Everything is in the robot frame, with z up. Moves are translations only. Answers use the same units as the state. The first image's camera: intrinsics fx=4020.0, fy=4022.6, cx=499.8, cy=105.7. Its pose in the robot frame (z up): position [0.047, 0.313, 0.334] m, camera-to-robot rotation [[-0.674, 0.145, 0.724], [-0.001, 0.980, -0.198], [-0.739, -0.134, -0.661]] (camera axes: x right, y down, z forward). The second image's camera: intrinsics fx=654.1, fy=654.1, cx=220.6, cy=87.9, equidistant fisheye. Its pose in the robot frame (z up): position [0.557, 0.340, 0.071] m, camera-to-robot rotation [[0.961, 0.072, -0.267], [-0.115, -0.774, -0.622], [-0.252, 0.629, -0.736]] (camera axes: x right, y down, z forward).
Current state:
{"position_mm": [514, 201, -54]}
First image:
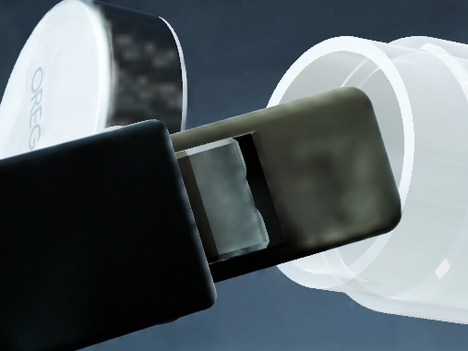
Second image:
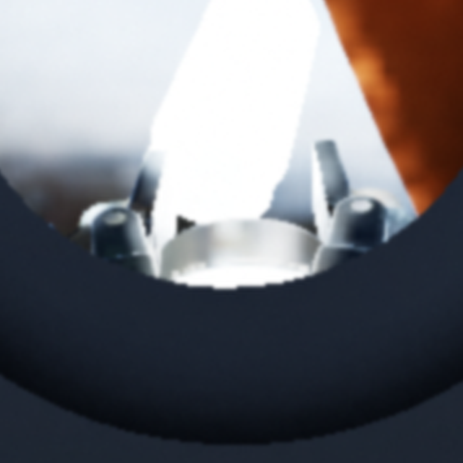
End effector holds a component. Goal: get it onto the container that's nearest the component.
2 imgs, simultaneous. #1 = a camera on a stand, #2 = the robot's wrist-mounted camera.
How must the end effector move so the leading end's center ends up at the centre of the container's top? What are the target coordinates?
[497, 201, -80]
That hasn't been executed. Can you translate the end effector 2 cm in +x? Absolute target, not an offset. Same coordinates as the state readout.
[534, 201, -54]
